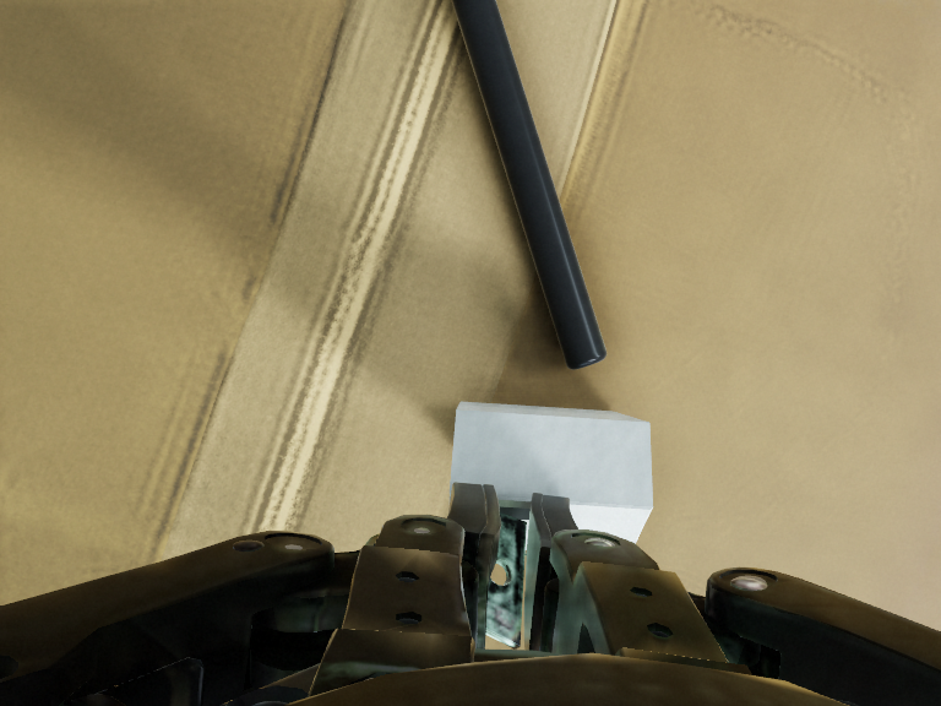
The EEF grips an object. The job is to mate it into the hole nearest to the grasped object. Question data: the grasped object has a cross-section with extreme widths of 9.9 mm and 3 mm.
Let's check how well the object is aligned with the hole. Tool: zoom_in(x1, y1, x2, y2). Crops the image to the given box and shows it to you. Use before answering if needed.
zoom_in(390, 420, 640, 670)
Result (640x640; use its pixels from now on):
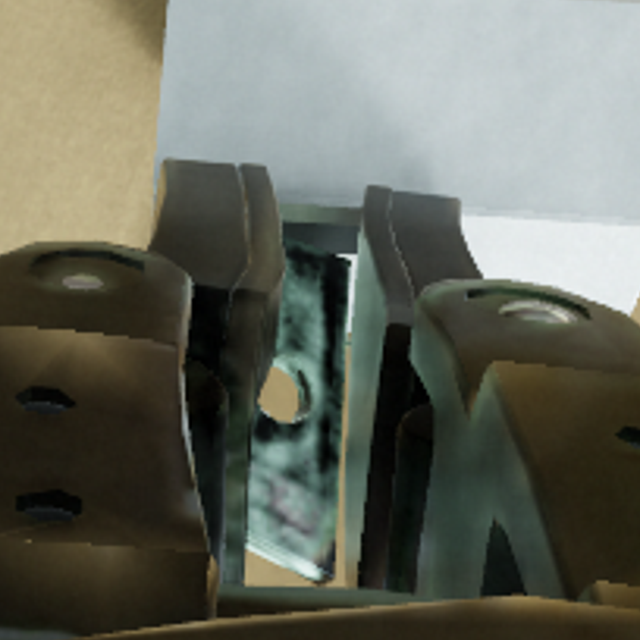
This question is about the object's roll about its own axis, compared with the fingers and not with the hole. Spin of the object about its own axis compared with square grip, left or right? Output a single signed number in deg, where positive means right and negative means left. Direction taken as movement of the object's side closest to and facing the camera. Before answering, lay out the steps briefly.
Across its leading end, its midline runs from (231, 222) to (346, 247)
Square in the fingers, that would run from (226, 230) to (352, 240)
So it's rolled about 20° right
So: 20
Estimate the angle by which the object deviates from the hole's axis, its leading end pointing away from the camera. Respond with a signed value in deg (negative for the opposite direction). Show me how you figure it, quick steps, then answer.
If it were straight, the object would be seen about 68° from end-on
It's seen about 70° from end-on
Its rear end leans 70 - 68 = 2° away from the camera, so its leading end points toward the camera
So: -2
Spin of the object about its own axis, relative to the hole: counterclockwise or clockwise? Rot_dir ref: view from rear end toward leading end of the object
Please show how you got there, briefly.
Across its leading end, its midline runs from (231, 222) to (346, 247)
Matched to the hole, that would run from (226, 230) to (352, 240)
So it's rolled about 21° clockwise
So: Clockwise
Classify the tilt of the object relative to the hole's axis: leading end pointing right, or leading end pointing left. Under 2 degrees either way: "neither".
neither
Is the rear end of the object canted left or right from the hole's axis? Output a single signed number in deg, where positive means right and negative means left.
0
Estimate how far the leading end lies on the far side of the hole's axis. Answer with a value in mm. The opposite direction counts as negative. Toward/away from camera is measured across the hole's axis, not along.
-2.7
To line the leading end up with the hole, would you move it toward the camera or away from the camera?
Away
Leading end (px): (289, 235)
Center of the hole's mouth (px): (286, 235)
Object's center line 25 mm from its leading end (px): (269, 563)
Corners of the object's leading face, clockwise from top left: (223, 228), (238, 216), (354, 241), (338, 253)
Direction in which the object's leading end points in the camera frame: [0.07, -0.86, 0.50]
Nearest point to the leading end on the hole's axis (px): (285, 248)
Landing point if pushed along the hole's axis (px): (289, 223)
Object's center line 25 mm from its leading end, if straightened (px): (272, 562)
